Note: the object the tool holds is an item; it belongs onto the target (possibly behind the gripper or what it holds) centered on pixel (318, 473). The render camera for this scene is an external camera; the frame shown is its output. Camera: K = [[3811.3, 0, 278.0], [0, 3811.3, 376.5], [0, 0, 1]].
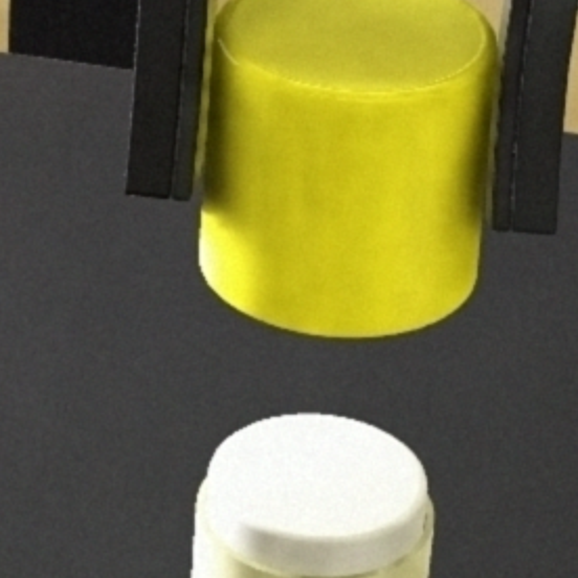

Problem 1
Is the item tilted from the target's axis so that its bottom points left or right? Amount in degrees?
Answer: 0°
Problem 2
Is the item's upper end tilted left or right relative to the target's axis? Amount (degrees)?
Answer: 0°
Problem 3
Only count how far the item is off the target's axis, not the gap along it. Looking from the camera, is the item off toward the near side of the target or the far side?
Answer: Far side
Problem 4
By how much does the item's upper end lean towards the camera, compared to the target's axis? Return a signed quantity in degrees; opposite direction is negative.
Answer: -1
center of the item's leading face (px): [338, 264]
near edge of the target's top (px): [312, 539]
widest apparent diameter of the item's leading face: 278 px
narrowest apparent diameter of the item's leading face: 143 px
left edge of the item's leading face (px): [199, 253]
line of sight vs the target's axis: 54°
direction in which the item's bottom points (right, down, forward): [-0.06, 0.84, 0.54]
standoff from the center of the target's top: 27.0 mm
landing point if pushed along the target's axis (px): [320, 465]
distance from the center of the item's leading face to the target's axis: 1.7 mm
